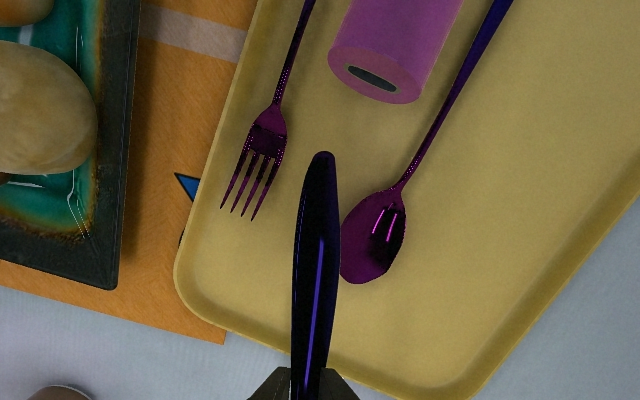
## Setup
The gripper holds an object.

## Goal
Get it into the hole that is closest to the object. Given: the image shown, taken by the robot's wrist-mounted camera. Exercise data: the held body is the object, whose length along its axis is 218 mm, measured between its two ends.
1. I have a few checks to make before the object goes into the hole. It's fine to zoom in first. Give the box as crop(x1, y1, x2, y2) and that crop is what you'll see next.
crop(200, 0, 500, 300)
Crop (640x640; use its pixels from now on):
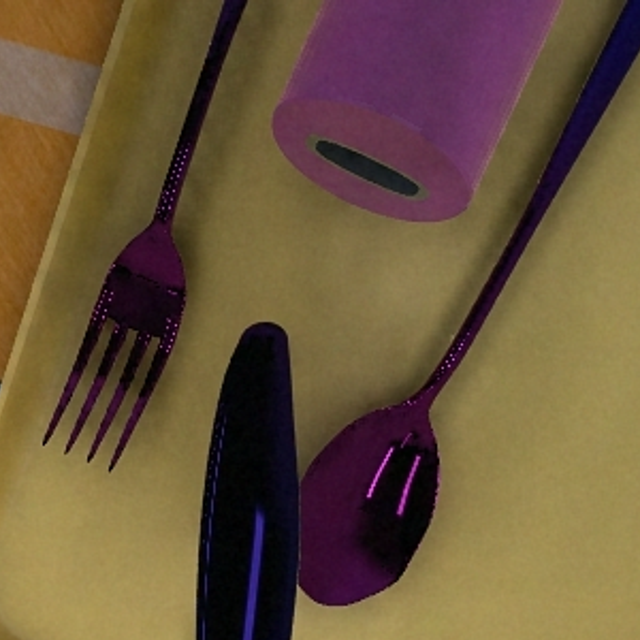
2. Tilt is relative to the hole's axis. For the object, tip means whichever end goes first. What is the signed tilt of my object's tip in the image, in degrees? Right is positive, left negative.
-20°
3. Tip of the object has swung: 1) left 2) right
1
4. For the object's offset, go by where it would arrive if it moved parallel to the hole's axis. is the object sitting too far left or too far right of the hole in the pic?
too far left
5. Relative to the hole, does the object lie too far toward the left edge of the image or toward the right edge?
It lies too far toward the left edge.
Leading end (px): [266, 321]
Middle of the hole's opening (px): [367, 169]
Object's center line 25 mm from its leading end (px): [255, 464]
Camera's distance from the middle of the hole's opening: 11.0 cm
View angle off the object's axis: 83 degrees
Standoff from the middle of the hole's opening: 31.1 mm
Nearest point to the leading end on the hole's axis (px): [292, 334]
